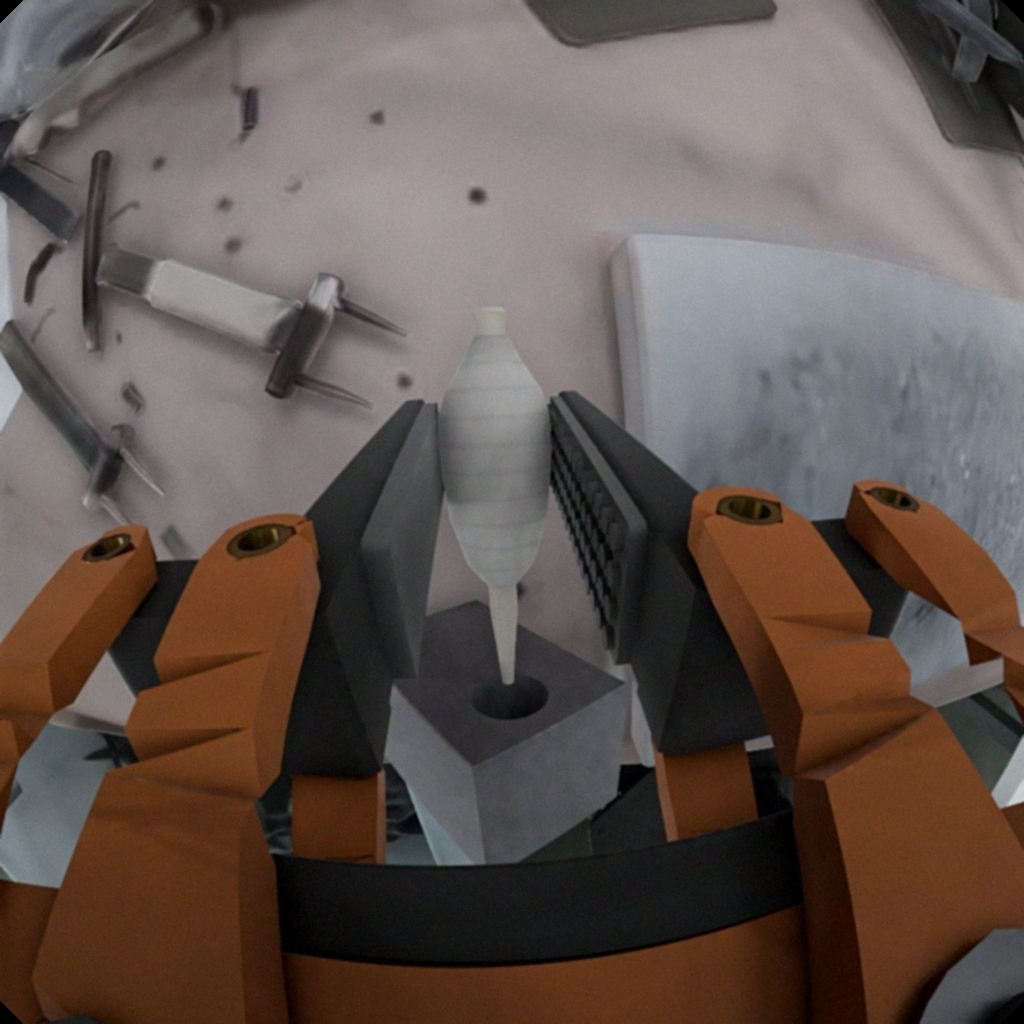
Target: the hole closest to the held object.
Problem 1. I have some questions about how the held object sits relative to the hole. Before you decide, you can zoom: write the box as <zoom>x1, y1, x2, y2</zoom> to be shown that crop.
<zoom>310, 450, 740, 880</zoom>
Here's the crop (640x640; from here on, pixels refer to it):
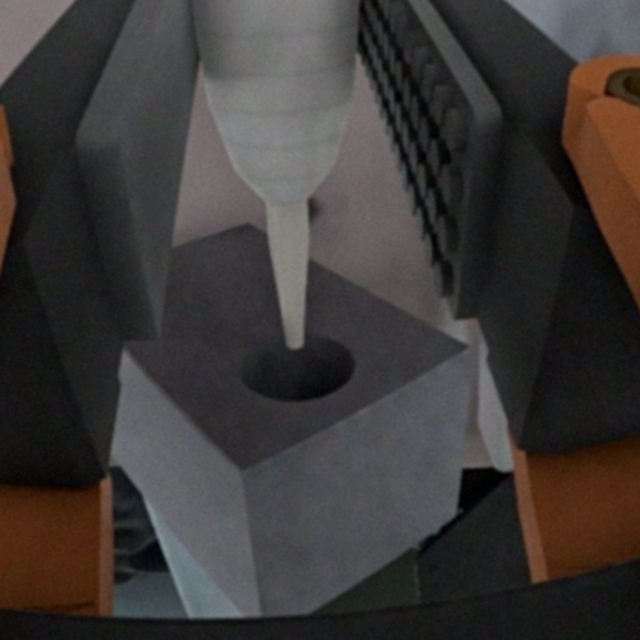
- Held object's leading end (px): (294, 344)
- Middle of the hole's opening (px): (296, 365)
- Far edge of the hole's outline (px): (294, 333)
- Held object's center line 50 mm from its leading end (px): (279, 61)
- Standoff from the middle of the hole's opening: 2.5 mm
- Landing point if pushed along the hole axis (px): (295, 355)
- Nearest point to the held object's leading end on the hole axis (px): (296, 354)
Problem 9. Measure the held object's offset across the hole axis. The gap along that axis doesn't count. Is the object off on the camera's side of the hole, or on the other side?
the other side
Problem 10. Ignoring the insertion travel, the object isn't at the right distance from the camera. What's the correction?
Bring it closer to the camera.
